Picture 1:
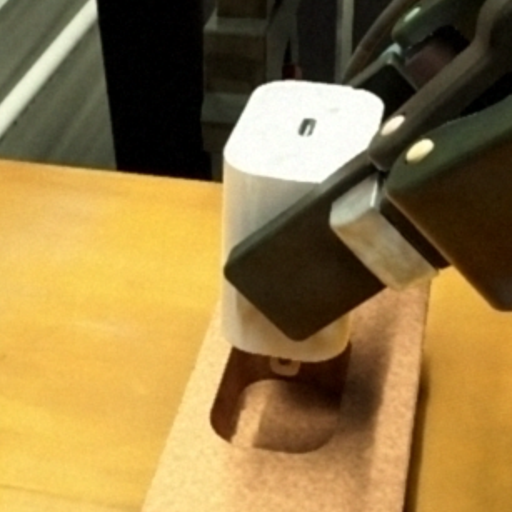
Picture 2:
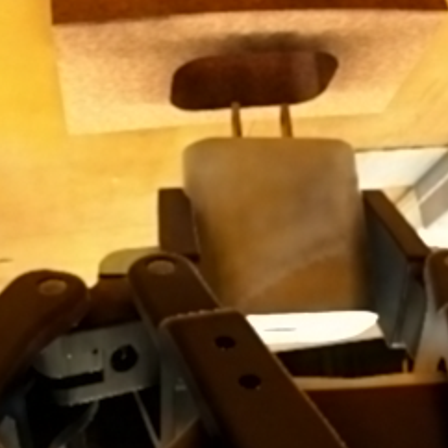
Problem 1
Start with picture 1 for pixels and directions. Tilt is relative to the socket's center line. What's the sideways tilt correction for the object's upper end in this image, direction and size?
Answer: Left, 3°

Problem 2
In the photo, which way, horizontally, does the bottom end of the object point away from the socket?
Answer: Left

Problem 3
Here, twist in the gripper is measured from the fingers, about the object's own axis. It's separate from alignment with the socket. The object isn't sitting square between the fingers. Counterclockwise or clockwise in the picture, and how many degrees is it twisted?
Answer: Clockwise, 2°

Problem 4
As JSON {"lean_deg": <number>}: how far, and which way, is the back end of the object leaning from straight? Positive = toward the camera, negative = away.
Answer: {"lean_deg": -5}

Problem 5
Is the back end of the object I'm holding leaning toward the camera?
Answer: No.

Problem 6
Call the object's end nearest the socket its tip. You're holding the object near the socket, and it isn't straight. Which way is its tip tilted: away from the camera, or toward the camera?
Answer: toward

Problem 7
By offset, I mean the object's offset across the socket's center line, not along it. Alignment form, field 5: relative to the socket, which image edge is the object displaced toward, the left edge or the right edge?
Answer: Right edge

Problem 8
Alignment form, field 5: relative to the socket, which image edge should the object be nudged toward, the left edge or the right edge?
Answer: Left edge
